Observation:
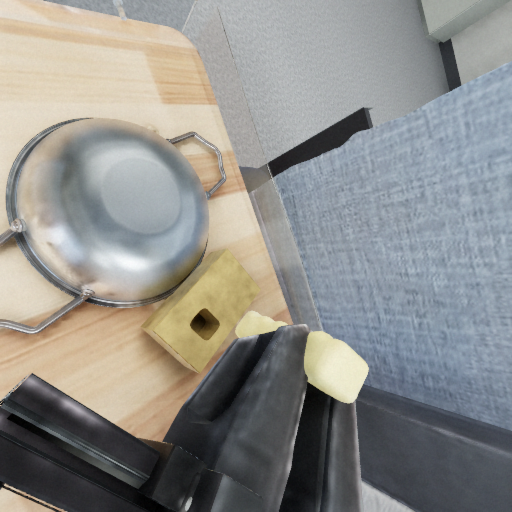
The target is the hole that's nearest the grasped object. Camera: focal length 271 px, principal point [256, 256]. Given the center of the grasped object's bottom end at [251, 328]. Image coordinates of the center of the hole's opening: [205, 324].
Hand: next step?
Swing the grasped object's back end 7° up in the image and 12° farther from the camera, pivoting on its leading end. Turn it 8° clockwise, as seen from its back end. Shift the grasped object 1.6 mm down in the image. Then push it straight in.
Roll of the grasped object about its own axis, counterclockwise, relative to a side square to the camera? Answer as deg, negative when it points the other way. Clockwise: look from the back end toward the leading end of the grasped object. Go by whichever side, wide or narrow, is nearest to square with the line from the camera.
-11
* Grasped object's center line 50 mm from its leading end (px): [336, 367]
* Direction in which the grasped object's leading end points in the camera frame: [-0.43, 0.05, 0.90]
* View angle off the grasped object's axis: 27°
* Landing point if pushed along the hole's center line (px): [205, 321]
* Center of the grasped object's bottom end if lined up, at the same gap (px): [251, 332]
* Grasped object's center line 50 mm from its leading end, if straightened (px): [365, 347]
